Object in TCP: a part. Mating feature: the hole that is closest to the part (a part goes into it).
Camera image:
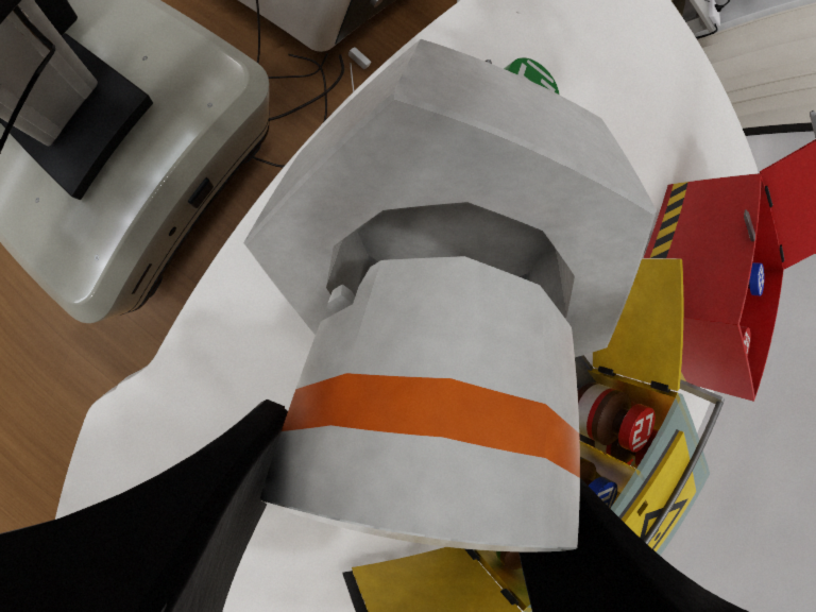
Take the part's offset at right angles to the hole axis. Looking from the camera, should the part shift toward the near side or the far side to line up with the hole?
Near side
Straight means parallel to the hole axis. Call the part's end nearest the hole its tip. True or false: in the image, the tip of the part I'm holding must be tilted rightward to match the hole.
False
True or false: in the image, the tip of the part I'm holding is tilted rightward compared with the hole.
True
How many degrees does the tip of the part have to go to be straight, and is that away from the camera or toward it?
3°, toward the camera
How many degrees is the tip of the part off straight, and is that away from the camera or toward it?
3°, away from the camera
